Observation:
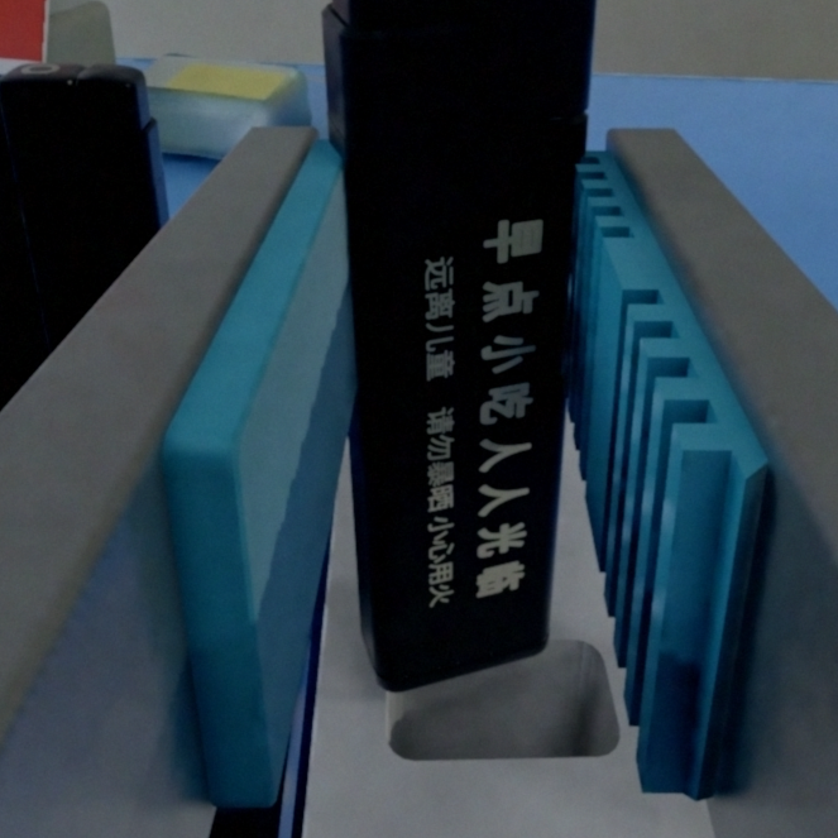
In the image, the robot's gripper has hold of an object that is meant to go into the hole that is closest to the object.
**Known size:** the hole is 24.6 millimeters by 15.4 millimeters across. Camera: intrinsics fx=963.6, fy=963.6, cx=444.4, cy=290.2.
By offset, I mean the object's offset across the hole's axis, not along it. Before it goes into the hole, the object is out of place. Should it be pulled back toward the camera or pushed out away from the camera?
Pulled back
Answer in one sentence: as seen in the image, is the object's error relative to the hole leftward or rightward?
Its error is leftward.
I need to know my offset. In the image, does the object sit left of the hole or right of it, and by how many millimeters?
Left of it, 5 mm
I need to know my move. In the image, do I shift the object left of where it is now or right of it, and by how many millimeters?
Right of it, 5 mm
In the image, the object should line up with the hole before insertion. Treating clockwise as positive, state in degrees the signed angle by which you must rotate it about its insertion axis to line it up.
+16°
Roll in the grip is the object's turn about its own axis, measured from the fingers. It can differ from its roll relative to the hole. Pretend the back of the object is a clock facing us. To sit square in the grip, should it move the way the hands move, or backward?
It should move the way the hands move, 19°.
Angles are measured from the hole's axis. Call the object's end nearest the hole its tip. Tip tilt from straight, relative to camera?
2° away from the camera.
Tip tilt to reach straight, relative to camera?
2° toward the camera.
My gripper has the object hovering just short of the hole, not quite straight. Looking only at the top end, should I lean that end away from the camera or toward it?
Away from the camera.
